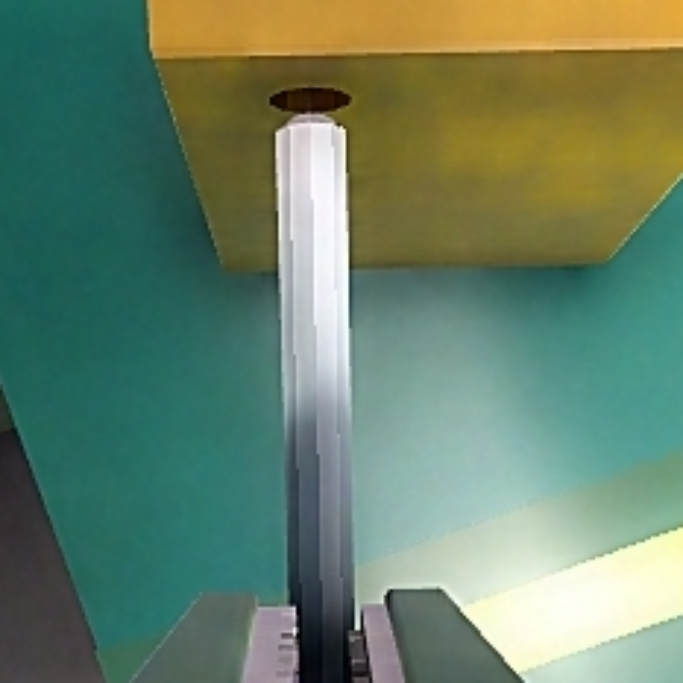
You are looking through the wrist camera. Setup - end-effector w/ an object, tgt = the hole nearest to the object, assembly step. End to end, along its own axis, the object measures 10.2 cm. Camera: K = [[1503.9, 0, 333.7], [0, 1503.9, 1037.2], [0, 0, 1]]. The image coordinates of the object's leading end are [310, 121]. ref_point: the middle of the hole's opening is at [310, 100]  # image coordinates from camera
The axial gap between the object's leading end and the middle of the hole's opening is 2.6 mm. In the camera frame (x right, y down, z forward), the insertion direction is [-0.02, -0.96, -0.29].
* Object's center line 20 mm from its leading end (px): [316, 401]
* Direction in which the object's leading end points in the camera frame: [-0.02, -0.98, -0.20]
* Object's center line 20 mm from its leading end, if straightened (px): [316, 405]
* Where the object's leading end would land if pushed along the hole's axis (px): [309, 83]
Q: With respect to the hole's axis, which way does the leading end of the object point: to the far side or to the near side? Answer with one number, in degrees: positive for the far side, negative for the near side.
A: 5
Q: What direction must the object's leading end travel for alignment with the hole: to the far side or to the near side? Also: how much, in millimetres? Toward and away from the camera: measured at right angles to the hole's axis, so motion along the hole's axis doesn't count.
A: 4.2 mm to the far side
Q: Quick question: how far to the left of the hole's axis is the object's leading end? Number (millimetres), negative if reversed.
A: 0.0
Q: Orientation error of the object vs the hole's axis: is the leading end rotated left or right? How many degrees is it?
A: 0°
